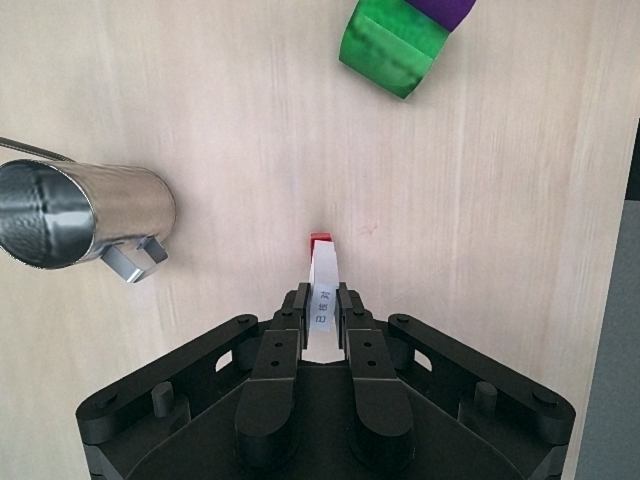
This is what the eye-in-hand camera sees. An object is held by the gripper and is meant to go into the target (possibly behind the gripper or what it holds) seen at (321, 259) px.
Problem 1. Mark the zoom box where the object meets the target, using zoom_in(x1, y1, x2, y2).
zoom_in(250, 220, 370, 340)
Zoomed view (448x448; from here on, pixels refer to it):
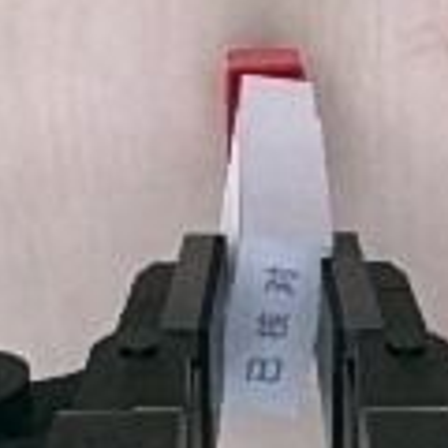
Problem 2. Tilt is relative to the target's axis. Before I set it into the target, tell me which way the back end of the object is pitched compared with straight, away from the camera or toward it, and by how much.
Away from the camera by 11°
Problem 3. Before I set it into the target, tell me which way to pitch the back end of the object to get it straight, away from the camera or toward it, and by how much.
Toward the camera by 11°
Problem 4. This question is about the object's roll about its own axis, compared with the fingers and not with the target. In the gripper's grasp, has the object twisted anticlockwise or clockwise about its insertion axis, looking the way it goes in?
Clockwise
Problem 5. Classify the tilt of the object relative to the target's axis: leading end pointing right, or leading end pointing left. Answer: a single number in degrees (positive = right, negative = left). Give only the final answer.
1
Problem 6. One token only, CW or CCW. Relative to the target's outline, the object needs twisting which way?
CCW
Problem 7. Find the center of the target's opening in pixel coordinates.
(267, 147)
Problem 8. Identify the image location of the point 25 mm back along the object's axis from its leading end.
(267, 209)
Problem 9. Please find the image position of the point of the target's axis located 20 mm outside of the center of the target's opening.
(268, 174)
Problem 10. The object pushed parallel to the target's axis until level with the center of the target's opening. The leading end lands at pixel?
(265, 145)
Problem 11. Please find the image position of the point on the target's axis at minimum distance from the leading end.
(267, 152)
